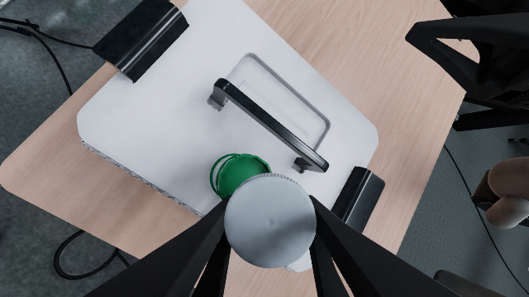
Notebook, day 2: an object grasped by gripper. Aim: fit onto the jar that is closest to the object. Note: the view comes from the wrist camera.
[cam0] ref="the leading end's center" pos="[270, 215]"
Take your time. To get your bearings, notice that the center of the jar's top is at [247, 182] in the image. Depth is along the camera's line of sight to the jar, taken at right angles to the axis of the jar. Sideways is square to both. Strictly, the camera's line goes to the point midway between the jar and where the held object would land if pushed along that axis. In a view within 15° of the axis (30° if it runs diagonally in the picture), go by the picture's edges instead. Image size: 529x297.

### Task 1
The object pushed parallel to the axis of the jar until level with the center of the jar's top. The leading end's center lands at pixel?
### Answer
[253, 203]

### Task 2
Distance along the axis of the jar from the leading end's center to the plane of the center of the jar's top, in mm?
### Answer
30 mm

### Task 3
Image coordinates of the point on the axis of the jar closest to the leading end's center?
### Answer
[262, 189]

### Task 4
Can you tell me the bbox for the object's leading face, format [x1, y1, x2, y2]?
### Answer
[227, 172, 313, 258]

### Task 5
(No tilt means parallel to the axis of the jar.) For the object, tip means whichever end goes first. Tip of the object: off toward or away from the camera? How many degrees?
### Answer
Away, 16°

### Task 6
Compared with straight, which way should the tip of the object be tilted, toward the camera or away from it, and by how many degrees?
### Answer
Toward the camera, 16°

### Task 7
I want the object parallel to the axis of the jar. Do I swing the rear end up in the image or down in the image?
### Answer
Up

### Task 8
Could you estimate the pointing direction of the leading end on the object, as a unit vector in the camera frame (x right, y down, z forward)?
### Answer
[0.04, -0.01, 1.00]

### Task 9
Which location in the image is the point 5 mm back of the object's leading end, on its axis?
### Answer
[269, 219]

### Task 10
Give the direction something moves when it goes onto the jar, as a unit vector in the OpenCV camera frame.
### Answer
[-0.32, 0.06, 0.95]

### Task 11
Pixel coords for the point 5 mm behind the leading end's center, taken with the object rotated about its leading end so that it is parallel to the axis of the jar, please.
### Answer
[273, 218]

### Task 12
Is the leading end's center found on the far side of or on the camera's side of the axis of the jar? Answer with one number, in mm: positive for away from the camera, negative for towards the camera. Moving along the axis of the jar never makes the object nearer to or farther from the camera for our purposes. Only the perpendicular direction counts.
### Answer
10

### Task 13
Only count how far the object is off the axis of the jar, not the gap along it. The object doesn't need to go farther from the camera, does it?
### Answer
No, it doesn't.

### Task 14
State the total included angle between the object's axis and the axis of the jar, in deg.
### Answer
21 deg
